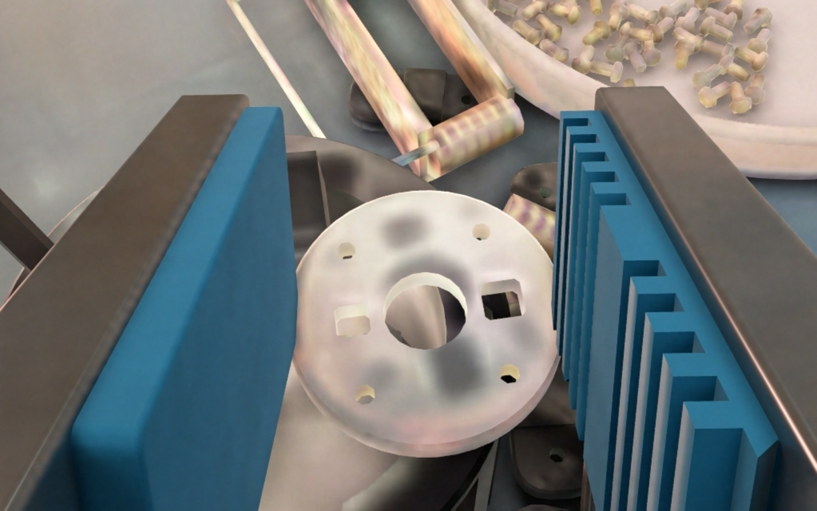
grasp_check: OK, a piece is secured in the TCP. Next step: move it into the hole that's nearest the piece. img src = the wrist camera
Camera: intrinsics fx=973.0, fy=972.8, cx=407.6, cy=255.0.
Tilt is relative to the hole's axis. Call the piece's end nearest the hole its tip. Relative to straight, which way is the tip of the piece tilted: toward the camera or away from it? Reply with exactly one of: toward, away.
away
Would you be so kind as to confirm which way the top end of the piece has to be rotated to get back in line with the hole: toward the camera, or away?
Away
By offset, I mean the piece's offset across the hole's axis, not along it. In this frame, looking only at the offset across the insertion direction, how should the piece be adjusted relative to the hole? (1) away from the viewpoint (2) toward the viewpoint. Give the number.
1
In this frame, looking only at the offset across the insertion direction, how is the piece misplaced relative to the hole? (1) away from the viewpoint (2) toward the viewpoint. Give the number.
2
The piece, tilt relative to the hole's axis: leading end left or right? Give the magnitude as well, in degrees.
1.6° right
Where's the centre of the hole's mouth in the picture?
[249, 336]
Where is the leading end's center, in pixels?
[425, 322]
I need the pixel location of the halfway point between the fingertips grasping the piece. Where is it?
[423, 217]
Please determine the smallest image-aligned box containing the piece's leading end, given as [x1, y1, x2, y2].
[288, 203, 562, 457]
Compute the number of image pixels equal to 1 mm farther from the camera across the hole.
9.2
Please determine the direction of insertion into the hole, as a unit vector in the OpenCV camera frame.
[0.02, 0.53, 0.85]
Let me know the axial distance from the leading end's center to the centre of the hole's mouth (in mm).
2.8
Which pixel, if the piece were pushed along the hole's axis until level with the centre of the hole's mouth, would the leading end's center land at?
[425, 335]
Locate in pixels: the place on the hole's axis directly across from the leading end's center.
[244, 323]
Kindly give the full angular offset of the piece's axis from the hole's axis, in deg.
5.3
